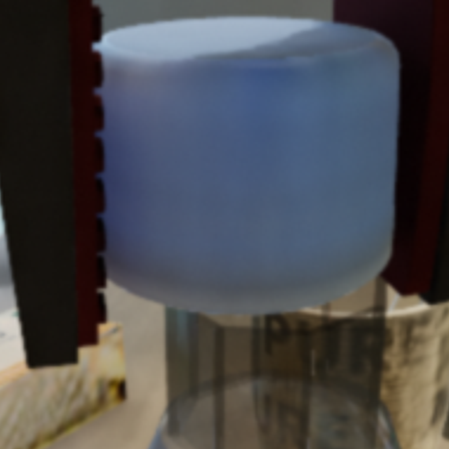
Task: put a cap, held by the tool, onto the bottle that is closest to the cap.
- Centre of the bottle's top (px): (279, 288)
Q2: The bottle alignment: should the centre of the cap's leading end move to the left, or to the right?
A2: Right
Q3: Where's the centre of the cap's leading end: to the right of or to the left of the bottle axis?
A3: Left
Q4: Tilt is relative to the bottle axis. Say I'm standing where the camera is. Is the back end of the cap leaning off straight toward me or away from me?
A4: Toward
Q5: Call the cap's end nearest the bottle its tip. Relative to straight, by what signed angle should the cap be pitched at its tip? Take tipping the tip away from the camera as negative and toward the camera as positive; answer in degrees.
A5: +5°
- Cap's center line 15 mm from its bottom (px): (241, 109)
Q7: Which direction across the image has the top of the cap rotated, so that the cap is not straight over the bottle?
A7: Right
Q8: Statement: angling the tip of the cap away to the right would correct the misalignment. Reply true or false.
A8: true
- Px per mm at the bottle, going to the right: 8.7
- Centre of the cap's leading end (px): (238, 247)
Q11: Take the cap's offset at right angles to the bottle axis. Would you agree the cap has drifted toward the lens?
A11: Yes
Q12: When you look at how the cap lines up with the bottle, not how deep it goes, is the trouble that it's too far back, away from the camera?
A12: No
